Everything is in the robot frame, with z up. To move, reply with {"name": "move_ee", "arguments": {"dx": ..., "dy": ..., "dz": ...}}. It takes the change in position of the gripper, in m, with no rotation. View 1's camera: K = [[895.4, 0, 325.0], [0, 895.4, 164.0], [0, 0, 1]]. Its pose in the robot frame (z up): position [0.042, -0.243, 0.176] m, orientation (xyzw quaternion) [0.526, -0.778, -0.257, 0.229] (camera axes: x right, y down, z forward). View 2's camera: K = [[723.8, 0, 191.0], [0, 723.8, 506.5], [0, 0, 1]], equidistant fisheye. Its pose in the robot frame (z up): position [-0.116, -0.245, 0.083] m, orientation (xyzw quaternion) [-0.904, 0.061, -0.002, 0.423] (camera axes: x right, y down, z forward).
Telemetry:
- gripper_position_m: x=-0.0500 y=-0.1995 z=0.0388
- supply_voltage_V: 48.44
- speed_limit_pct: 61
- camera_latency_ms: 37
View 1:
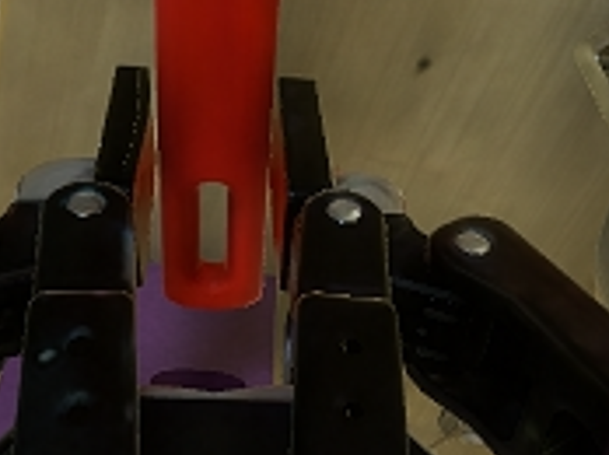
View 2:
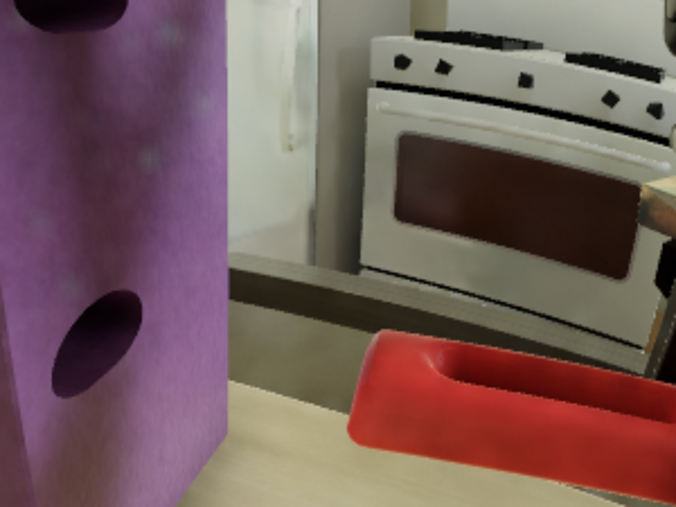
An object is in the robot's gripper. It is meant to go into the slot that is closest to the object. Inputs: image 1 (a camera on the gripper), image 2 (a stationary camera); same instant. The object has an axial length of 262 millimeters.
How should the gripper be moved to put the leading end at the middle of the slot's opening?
{"name": "move_ee", "arguments": {"dx": -0.0278, "dy": 0.0164, "dz": -0.0005}}
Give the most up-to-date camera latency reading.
37 ms
